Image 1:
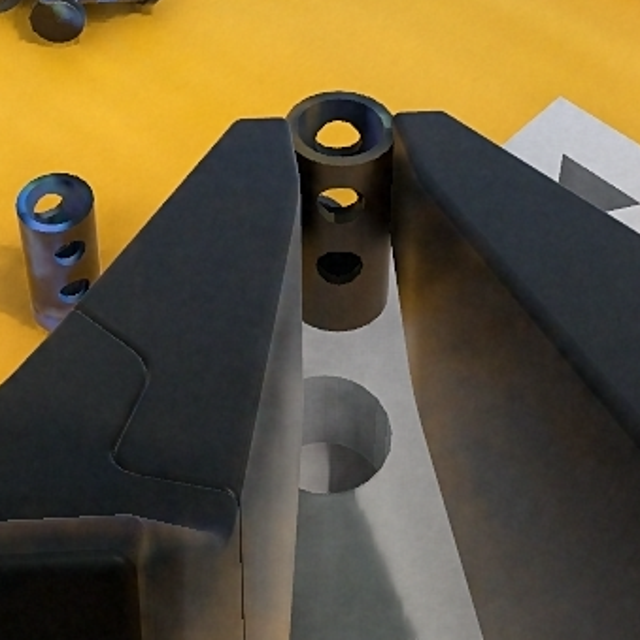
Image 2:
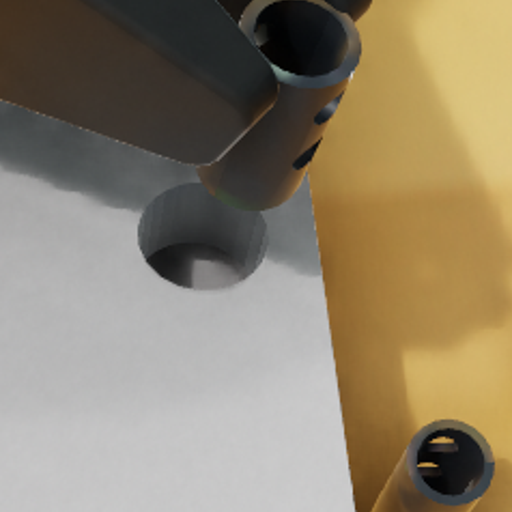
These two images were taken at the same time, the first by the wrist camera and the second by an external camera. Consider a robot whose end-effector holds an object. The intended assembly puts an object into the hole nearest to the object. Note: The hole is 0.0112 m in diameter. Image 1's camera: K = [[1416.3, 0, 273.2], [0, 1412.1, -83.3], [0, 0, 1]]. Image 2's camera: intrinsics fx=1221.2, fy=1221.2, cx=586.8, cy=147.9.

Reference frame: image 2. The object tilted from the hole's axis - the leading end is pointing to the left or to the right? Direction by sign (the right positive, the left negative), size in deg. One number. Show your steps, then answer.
Leading end at (248, 166)
10 mm back along its center line: (276, 99)
If it were straight, that would be at (266, 91)
The difference has a component of 11.4 px to the right
At about 13.94 px/mm, that's 11.4 / 13.94 = 0.8 mm
Its back end leans asin(0.8 / 10) = 5° that way, so its leading end points to the left
Answer: -5
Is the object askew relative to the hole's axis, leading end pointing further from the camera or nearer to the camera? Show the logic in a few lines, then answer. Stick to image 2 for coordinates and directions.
Leading end at (248, 166)
10 mm back along its center line: (276, 99)
If it were straight, that would be at (266, 91)
The difference has a component of 5.4 px nearer to the camera
At about 10.59 px/mm, that's 5.4 / 10.59 = 0.5 mm
Its back end leans asin(0.5 / 10) = 3° that way, so its leading end points further from the camera
Answer: Further
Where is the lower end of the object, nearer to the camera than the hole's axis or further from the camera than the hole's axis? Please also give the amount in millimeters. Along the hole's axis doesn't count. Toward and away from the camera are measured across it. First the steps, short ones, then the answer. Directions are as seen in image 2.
Image 2: leading end at (248, 166), hole at (204, 235)
Image 1: leading end at (336, 294), hole at (326, 432)
Let g be the gap along the axis, d the offset away from image 2's camera, and s the offset to the right in image 2
s ≈ 2.3 mm
In image 2 it looks 5.9 mm out along the axis: 0.52 g + 0.85 d - 0.02 s = 5.9
In image 1 it looks 10.6 mm out along the axis: 0.53 g - 0.46 d + 0.71 s = 10.6
Solving: g = 15.0 mm, d = -2.2 mm
Answer: 2.2 mm nearer
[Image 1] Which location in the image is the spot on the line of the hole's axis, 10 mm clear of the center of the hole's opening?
(327, 364)
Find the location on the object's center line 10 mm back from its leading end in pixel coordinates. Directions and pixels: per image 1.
(338, 205)
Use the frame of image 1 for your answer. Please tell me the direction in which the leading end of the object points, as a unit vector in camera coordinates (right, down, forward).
[0.01, 0.84, 0.54]
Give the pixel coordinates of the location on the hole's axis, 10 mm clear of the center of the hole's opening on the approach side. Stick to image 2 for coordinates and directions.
(216, 173)
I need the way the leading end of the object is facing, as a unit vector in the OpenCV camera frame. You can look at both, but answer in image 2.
[-0.41, 0.51, 0.75]
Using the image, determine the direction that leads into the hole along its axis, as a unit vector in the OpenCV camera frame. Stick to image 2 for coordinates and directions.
[-0.34, 0.57, 0.75]
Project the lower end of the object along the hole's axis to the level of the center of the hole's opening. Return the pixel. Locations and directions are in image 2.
(226, 260)
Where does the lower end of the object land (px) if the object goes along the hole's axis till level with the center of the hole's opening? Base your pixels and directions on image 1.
(333, 400)
